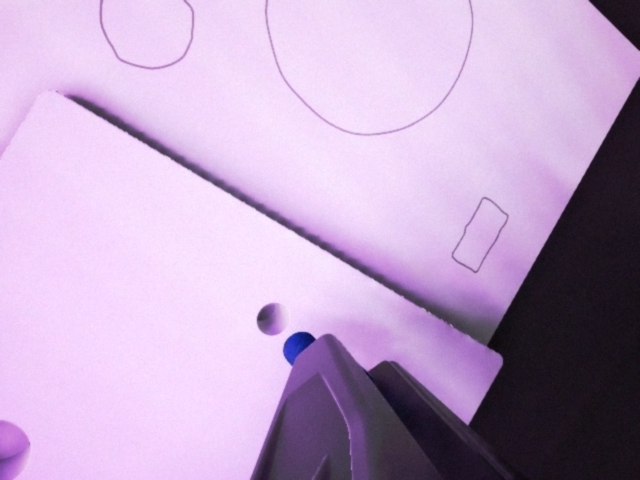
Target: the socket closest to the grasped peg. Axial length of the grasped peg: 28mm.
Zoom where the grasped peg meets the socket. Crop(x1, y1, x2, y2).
crop(230, 260, 350, 380)
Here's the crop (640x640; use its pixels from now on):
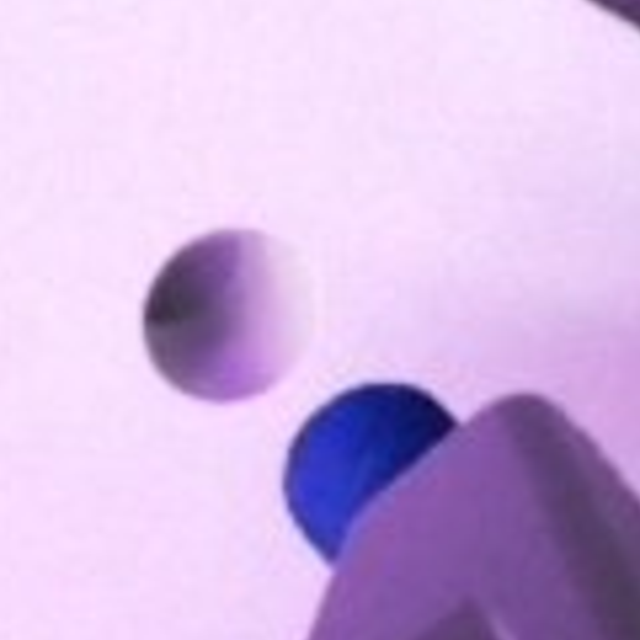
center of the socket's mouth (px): (233, 316)
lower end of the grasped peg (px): (369, 467)
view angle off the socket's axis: 23 degrees
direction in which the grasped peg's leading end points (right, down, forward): [-0.34, -0.17, 0.93]
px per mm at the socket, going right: 19.5
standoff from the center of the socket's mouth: 26 mm
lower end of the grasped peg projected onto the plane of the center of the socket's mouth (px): (203, 294)
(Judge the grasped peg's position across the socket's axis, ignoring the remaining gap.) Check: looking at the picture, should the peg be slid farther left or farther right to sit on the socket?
Farther right
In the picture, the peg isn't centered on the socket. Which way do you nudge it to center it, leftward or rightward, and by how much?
Rightward, 1 mm
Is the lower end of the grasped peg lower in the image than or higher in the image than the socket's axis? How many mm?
1 mm higher
